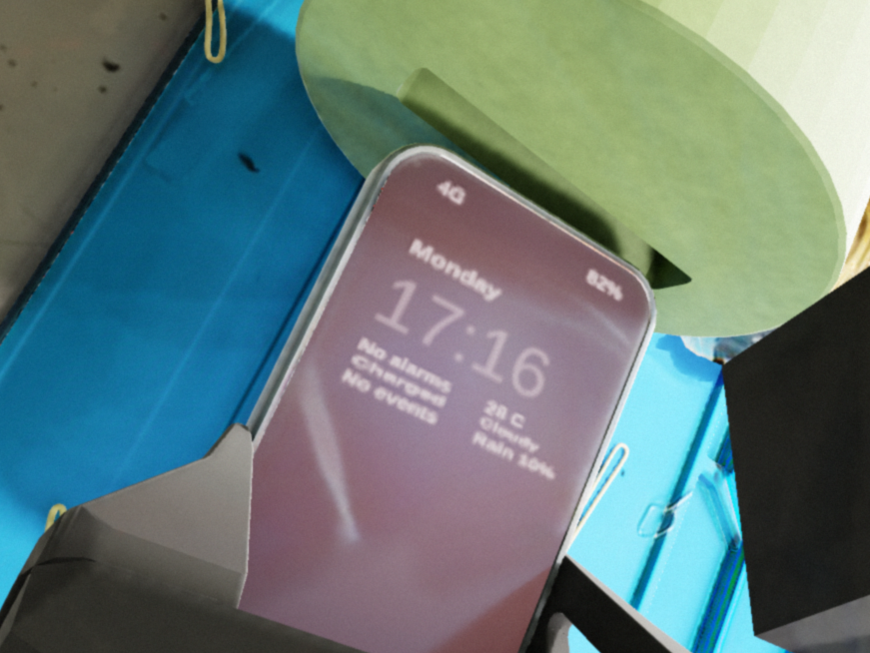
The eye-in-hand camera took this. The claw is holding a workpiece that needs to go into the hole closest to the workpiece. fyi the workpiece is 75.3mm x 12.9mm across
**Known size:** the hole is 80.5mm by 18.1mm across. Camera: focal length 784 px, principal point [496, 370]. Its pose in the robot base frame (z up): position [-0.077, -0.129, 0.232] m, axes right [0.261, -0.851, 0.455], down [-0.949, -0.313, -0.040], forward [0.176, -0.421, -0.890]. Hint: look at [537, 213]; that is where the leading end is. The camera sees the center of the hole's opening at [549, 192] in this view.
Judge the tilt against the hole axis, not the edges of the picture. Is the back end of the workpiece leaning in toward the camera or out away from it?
away
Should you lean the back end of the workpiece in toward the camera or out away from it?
toward
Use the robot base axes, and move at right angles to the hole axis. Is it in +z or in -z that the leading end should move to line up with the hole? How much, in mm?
+z, 2.1 mm
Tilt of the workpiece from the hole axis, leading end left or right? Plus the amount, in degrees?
left, 3 degrees
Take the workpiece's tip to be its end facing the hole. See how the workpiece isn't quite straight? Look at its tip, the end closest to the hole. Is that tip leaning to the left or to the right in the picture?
Left
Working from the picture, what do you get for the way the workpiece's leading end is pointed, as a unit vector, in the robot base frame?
[0.99, -0.13, 0.05]
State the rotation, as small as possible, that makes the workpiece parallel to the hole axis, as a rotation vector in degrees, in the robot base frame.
[1, 3, -4]
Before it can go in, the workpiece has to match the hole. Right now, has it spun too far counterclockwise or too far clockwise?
counterclockwise
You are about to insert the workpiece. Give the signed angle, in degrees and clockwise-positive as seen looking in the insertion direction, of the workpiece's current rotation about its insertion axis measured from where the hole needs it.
-2°
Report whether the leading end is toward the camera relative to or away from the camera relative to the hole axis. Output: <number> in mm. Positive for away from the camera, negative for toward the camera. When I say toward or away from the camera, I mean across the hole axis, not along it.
2.2
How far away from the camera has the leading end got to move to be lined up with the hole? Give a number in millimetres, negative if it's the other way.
-2.2
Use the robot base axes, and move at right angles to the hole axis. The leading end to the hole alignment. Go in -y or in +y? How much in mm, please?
+y, 0.6 mm
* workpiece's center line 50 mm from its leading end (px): [451, 410]
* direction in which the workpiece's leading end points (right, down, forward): [0.39, -0.90, 0.18]
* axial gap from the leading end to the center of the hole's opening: 5.0 mm
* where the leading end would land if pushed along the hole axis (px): [546, 195]
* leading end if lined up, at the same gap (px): [540, 209]
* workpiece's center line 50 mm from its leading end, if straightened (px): [440, 402]
